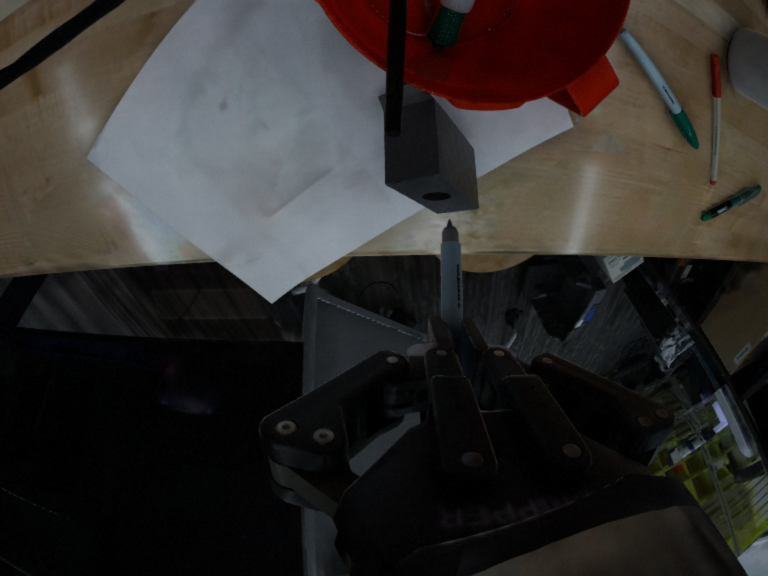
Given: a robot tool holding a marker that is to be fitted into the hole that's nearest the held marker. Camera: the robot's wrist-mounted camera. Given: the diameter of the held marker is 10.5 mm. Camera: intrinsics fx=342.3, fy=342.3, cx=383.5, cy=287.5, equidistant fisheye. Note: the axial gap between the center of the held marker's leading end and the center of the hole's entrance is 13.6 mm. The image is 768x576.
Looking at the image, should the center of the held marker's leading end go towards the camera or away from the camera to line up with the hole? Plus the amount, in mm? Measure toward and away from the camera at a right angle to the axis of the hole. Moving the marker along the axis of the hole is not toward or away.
Away, 2 mm
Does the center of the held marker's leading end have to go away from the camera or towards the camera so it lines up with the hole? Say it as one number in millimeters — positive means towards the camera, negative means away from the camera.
-2
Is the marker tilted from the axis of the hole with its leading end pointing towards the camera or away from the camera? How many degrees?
Away, 15.4°
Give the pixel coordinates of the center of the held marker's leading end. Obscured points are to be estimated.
x=449, y=219
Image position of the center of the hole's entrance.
x=436, y=196
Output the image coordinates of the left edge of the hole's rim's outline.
x=422, y=197
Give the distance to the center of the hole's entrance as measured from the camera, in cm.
18.7 cm
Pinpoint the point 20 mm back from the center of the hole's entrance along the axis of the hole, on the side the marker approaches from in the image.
x=438, y=232
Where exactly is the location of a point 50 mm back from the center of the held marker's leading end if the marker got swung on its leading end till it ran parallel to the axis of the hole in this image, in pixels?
x=452, y=315
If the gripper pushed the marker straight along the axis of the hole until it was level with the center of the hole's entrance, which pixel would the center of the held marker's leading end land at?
x=448, y=194
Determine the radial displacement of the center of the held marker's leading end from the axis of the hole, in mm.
7 mm
